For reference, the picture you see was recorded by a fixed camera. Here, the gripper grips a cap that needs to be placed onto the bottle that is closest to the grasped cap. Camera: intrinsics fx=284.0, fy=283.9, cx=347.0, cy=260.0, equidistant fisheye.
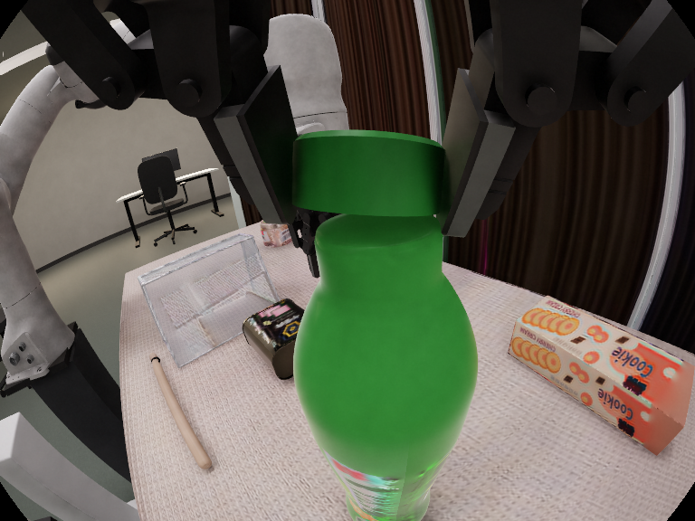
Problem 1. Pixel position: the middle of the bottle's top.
(377, 224)

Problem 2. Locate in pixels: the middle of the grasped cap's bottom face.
(366, 203)

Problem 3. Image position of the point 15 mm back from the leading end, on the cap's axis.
(369, 149)

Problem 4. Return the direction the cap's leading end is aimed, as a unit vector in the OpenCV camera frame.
[-0.04, 0.95, 0.31]

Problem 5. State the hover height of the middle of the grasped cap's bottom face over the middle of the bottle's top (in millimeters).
4 mm

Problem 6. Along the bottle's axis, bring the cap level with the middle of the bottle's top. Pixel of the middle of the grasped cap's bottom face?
(367, 219)

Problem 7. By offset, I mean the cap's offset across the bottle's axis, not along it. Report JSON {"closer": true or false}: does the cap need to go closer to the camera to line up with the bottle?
{"closer": true}

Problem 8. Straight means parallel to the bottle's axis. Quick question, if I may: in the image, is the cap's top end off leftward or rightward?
It is off 8° rightward.

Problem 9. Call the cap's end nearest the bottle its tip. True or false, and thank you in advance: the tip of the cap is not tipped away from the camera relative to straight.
True

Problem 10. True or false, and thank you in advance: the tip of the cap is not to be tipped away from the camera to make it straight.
False
